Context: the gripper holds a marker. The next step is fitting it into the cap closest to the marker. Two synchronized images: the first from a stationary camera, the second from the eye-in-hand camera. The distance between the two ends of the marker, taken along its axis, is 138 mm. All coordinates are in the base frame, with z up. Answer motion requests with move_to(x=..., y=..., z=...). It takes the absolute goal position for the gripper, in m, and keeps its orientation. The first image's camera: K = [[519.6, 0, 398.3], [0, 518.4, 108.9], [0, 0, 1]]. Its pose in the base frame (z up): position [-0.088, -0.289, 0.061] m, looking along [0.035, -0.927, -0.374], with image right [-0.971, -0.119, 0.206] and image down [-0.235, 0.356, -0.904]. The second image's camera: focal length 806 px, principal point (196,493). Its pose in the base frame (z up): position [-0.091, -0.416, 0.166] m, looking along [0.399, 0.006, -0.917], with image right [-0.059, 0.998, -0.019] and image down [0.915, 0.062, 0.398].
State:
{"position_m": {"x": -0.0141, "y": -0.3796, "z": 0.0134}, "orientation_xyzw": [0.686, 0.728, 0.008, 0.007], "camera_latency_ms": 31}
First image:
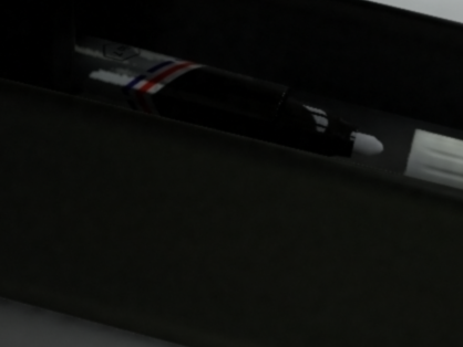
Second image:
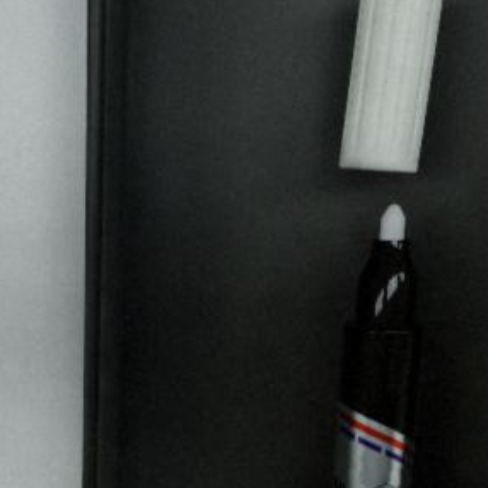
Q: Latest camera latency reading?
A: 31 ms
